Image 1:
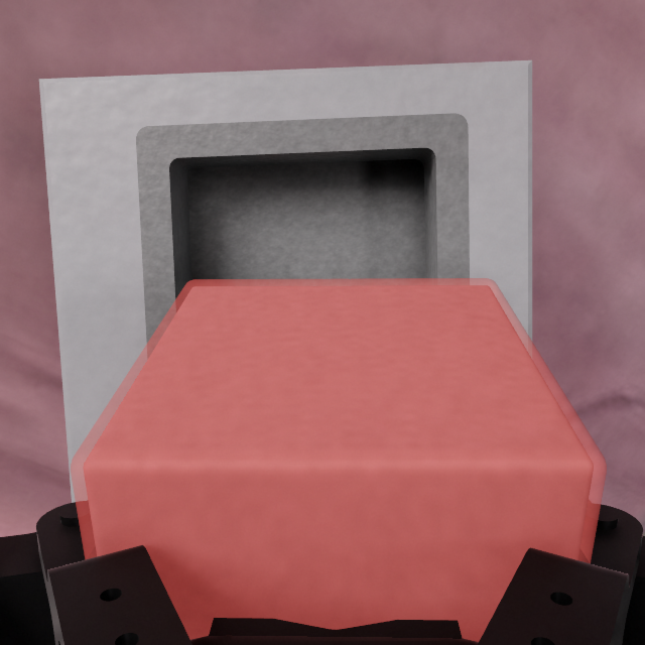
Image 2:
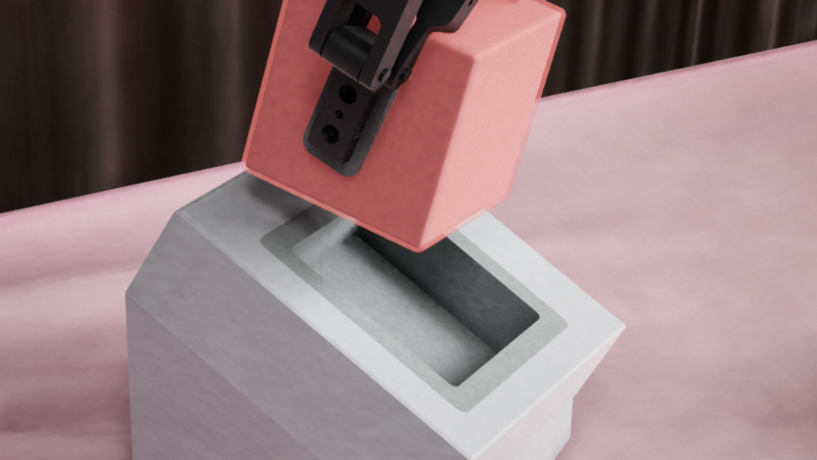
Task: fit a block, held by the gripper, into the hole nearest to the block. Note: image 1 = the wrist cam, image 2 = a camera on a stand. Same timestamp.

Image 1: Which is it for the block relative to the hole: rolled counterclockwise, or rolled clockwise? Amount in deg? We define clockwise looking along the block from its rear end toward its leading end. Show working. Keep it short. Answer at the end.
Across its leading end, its midline runs from [195, 411] to [483, 413]
Matched to the hole, that would run from [196, 415] to [483, 409]
So it's rolled about 2° clockwise
So: 2 degrees clockwise

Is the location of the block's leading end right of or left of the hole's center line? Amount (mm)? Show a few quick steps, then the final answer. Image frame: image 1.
Leading end at [338, 412], hole at [305, 287]
Gap along the axis ≈ 24.3 mm
Pushed straight in, it lands at [337, 391]
Its miss has a component of 32.4 px right
Scale that way ≈ 3.61 px/mm
Offset = 32.4 / 3.61 = 9.0 mm
So: 9.0 mm right

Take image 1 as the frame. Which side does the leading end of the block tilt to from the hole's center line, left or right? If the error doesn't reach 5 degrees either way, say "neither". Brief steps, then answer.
Leading end at [338, 412]
50 mm back along its center line: [337, 559]
If it were straight, that would be at [342, 484]
The difference has a component of 4.0 px left
At about 5.79 px/mm, that's 4.0 / 5.79 = 0.7 mm
Its rear end leans asin(0.7 / 50) = 1° that way, so its leading end points right
So: neither

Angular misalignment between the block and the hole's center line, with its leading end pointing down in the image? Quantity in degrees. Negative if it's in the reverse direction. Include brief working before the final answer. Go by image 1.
Leading end at [338, 412]
50 mm back along its center line: [337, 559]
If it were straight, that would be at [342, 484]
The difference has a component of 80.3 px down in the image
At about 5.56 px/mm, that's 80.3 / 5.56 = 14.4 mm
Its rear end leans asin(14.4 / 50) = 17° that way, so its leading end points up in the image
So: -17

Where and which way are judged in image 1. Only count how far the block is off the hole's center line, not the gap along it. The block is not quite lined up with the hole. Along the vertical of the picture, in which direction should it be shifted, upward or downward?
Upward

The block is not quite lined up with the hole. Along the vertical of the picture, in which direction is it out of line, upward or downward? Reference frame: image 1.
Downward

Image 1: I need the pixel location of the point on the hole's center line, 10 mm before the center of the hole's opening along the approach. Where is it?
[304, 289]

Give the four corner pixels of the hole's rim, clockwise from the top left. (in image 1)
[166, 157], [435, 147], [439, 412], [181, 420]

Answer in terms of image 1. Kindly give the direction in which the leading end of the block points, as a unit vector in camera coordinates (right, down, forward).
[0.03, -0.39, 0.92]

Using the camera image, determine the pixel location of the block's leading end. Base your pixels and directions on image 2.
[377, 184]

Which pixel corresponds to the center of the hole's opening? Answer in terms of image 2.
[419, 283]

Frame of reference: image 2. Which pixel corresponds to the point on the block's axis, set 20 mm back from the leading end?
[392, 131]

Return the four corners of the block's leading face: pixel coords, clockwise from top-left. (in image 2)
[236, 168], [338, 118], [512, 198], [419, 255]

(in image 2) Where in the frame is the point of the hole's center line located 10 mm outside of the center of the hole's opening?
[433, 262]

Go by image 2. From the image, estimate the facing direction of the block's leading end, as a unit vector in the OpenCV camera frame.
[-0.25, 0.87, 0.41]

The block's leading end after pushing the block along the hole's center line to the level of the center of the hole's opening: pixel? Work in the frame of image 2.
[343, 236]

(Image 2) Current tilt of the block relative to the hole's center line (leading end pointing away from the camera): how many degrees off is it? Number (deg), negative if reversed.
-5
